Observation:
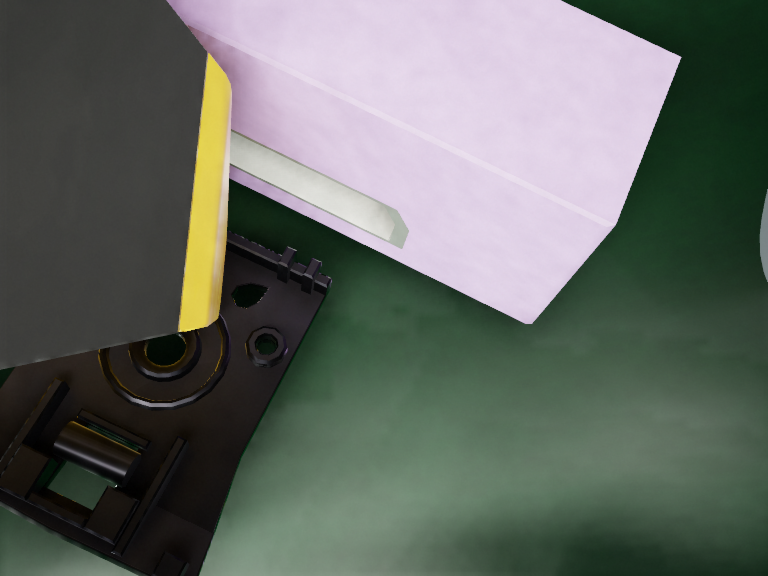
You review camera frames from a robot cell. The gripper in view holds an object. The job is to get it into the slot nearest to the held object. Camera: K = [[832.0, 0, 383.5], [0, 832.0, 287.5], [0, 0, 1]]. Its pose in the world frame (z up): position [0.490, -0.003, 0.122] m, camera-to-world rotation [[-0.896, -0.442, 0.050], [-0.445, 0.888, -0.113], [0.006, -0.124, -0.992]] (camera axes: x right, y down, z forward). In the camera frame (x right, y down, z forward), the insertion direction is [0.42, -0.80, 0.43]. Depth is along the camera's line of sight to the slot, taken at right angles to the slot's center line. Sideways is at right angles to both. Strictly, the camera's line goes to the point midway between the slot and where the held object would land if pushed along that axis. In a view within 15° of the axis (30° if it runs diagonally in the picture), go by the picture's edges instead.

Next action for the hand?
Shift the object 3.2 mm to the right and 6.2 mm nearer to the camera. Then guide it straight in.
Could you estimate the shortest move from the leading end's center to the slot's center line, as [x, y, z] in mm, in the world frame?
[-4.6, -1.7, 4.9]
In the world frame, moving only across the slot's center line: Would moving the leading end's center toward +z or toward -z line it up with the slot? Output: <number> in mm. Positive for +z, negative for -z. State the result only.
+4.9
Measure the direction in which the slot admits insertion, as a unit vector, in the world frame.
[0.00, -0.95, -0.32]
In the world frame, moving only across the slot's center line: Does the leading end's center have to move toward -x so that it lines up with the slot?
Yes
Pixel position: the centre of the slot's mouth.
[290, 176]
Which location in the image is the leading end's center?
[232, 231]
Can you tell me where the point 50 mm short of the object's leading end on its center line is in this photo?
[61, 510]
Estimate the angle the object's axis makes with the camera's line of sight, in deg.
66°
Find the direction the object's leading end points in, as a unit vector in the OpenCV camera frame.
[0.40, -0.81, 0.43]
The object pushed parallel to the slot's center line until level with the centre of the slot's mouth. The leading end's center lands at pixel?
[264, 181]
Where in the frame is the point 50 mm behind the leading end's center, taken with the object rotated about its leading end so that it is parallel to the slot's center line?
[54, 507]
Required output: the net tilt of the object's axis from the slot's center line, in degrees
1°
